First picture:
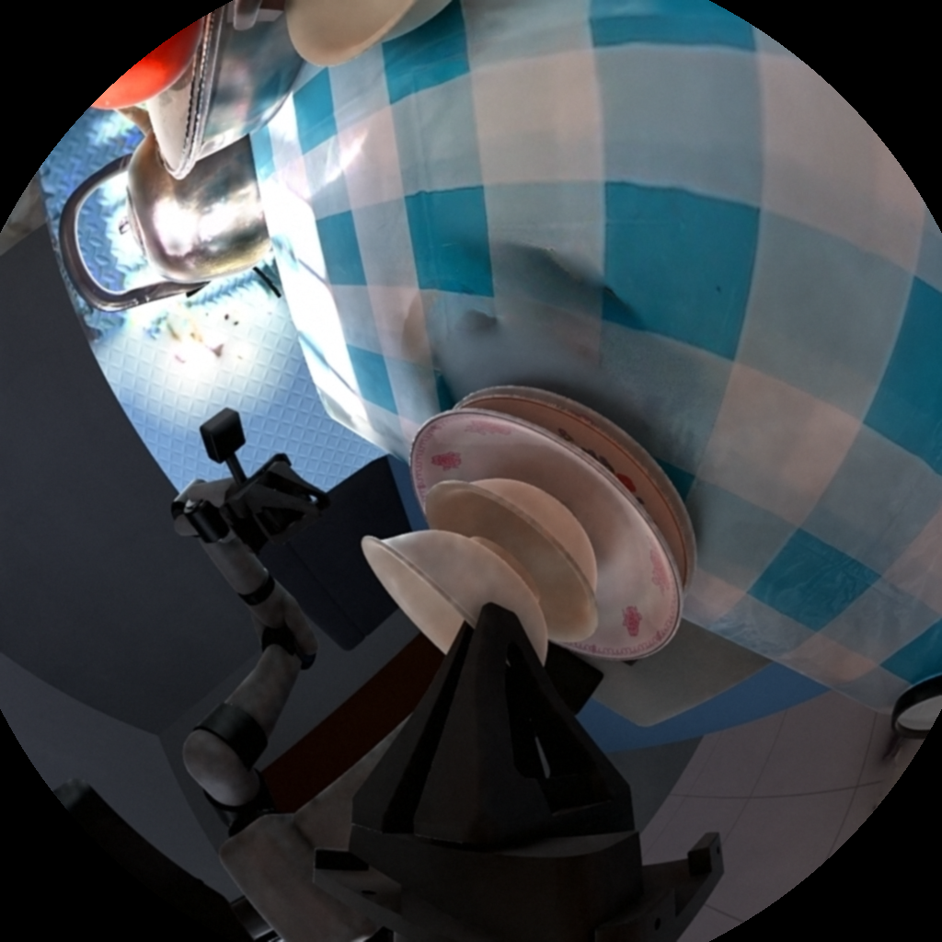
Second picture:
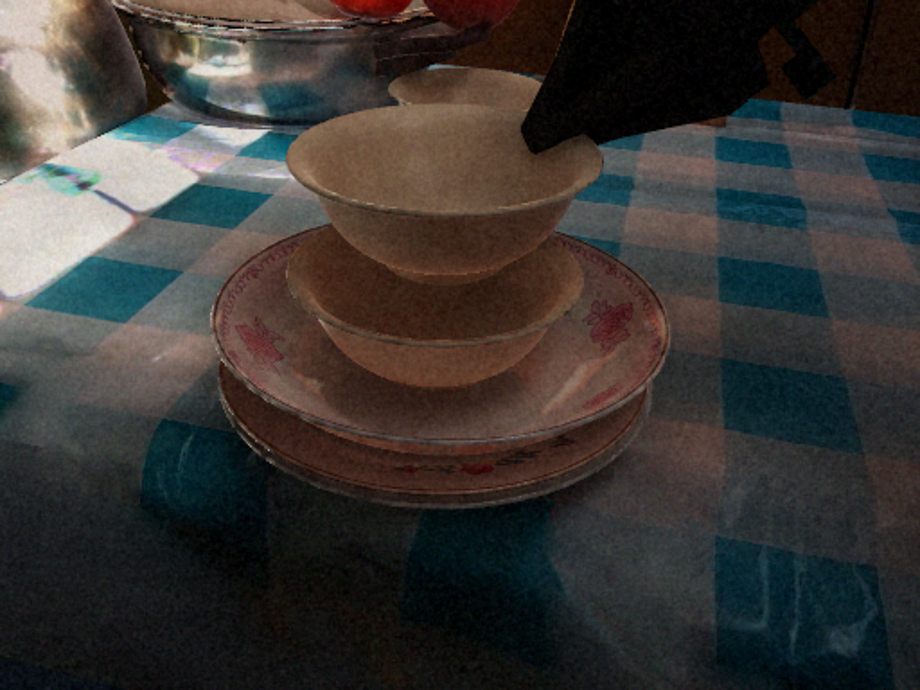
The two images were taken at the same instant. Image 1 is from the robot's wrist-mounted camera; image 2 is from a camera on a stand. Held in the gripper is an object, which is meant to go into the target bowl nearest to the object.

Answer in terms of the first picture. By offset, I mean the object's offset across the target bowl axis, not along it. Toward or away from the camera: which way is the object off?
Toward the camera
